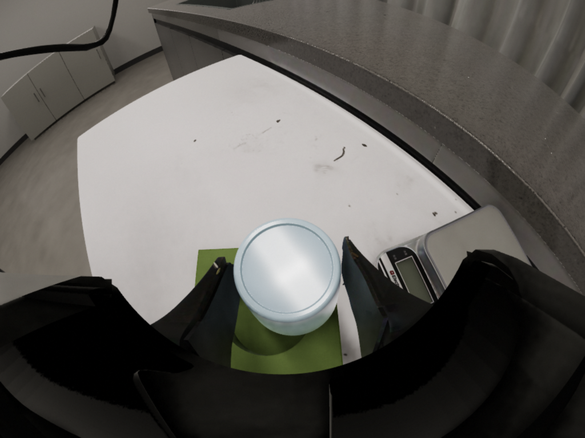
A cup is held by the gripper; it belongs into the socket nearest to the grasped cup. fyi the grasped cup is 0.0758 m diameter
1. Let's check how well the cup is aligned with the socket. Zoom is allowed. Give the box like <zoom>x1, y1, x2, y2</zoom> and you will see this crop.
<zoom>150, 160, 420, 430</zoom>
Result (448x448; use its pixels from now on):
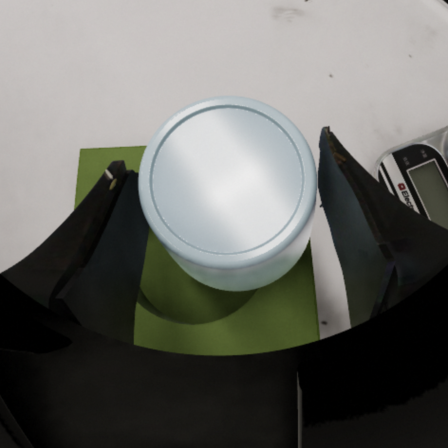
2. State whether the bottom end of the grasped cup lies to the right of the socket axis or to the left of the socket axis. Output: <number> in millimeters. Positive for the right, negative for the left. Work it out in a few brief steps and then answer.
Lower end at (236, 214), socket at (190, 245)
Gap along the axis ≈ 12.7 mm
Pushed straight in, it lands at (237, 220)
Its miss has a component of 45.9 px to the right
Scale that way ≈ 1.95 px/mm
Offset = 45.9 / 1.95 = 23.5 mm
Answer: 23.5
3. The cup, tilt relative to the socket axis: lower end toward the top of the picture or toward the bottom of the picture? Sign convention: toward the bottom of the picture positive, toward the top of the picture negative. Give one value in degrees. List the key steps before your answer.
Lower end at (236, 214)
50 mm back along its center line: (231, 195)
If it were straight, that would be at (231, 180)
The difference has a component of 15.2 px toward the bottom of the picture
At about 2.51 px/mm, that's 15.2 / 2.51 = 6.1 mm
Its top leans asin(6.1 / 50) = 7° that way, so its lower end points toward the top of the picture
Answer: -7
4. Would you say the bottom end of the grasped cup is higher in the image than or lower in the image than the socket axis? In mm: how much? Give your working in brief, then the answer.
Lower end at (236, 214), socket at (190, 245)
Gap along the axis ≈ 12.7 mm
Pushed straight in, it lands at (237, 220)
Its miss has a component of 25.6 px toward the top of the picture
Scale that way ≈ 1.87 px/mm
Offset = 25.6 / 1.87 = 13.7 mm
Answer: Higher, 13.7 mm
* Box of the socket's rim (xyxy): [115, 172, 270, 324]
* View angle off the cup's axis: 8 deg
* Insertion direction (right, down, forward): [0.04, 0.51, 0.86]
